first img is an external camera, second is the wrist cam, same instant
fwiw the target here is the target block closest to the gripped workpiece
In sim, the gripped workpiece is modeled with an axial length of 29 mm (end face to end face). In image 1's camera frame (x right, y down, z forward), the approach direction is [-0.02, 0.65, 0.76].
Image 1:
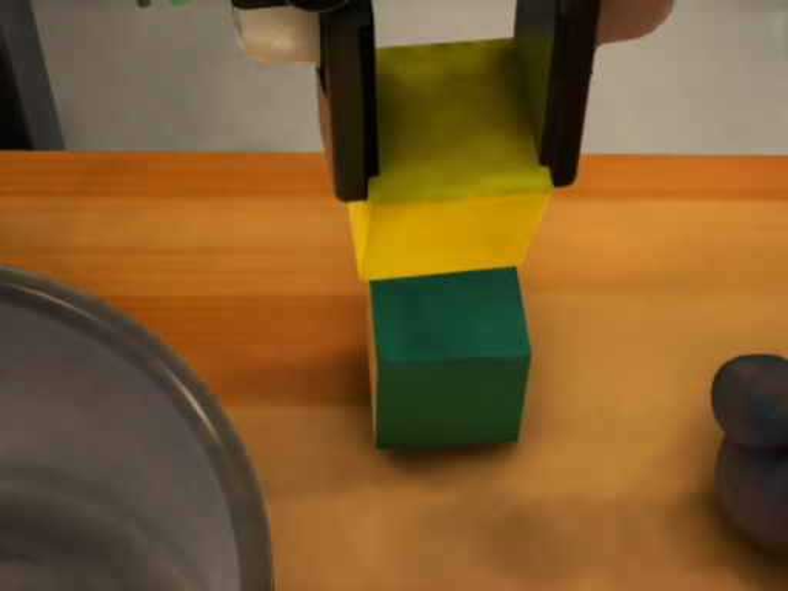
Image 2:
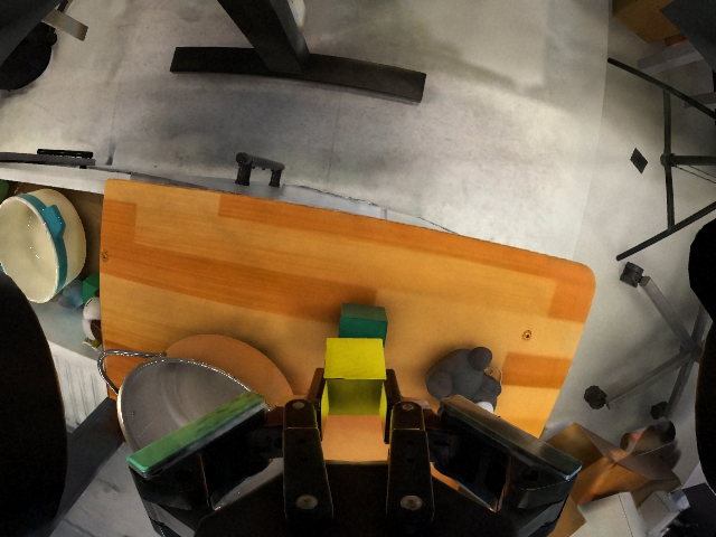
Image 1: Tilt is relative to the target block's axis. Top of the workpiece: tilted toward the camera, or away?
Toward
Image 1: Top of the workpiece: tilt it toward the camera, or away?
Away
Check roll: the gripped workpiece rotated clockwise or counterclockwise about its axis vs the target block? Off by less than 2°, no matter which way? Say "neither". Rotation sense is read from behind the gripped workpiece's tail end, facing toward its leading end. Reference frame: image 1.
Counterclockwise
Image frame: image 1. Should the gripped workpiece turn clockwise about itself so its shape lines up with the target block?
Yes
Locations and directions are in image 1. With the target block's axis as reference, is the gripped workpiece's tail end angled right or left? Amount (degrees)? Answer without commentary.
6° right
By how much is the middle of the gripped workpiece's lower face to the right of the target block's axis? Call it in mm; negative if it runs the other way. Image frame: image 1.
-4.6
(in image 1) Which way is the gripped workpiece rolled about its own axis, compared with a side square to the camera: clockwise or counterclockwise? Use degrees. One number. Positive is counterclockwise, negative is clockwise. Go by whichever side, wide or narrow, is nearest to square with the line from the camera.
22
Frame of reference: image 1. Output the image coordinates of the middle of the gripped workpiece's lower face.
[428, 201]
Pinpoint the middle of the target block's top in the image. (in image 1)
[447, 299]
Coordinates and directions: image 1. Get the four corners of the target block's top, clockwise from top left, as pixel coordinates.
[366, 246], [512, 239], [533, 355], [375, 363]
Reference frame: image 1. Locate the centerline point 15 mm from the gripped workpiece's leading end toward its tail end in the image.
[438, 161]
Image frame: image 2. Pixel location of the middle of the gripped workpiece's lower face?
[353, 357]
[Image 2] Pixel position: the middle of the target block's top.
[361, 341]
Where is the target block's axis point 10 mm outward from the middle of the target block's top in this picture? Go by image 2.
[361, 348]
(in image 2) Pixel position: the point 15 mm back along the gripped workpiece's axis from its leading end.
[354, 377]
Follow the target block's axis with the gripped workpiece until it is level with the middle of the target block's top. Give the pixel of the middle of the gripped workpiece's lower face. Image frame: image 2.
[354, 339]
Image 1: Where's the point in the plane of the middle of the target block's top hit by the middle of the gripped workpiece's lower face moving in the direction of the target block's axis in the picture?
[423, 296]
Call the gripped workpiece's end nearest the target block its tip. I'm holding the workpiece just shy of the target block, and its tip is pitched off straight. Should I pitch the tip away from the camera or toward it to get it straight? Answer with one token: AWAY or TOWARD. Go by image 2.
AWAY
